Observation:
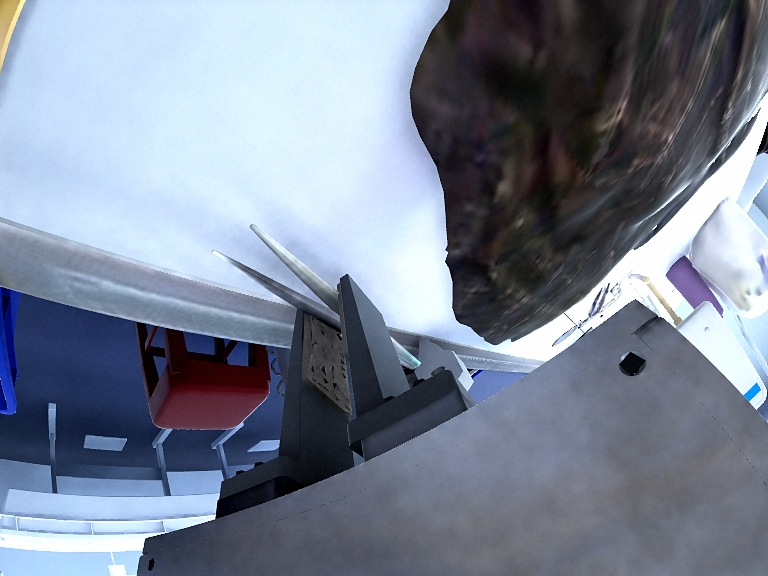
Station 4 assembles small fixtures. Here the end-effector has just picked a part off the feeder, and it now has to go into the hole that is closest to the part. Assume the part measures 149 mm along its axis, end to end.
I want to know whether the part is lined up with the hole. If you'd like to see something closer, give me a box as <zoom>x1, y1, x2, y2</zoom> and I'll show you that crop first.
<zoom>370, 320, 470, 420</zoom>
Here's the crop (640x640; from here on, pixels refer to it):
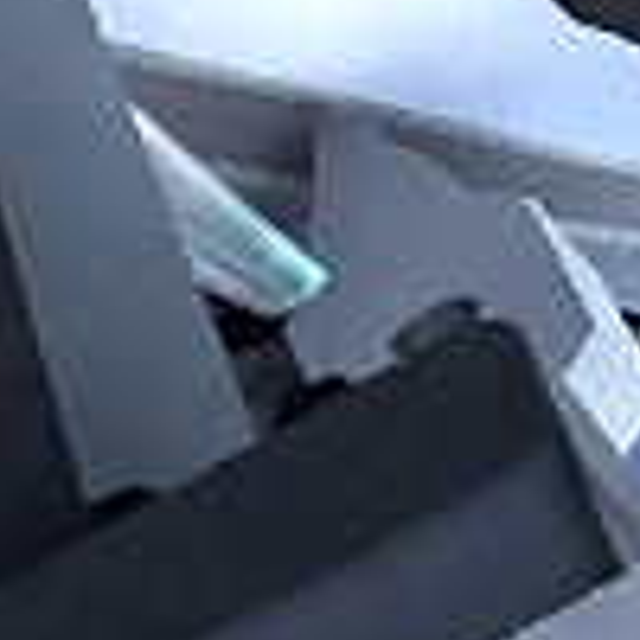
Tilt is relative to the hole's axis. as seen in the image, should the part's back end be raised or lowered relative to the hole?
it should be lowered.
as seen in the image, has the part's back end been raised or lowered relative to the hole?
it's been raised.
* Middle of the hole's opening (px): (435, 327)
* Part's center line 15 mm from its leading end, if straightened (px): (243, 261)
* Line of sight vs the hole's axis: 19 deg
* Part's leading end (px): (294, 296)
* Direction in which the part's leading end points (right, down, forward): [0.45, 0.43, 0.79]
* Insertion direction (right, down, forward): [0.39, 0.40, 0.83]
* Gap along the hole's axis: 2.4 cm
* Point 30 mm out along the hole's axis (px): (353, 265)
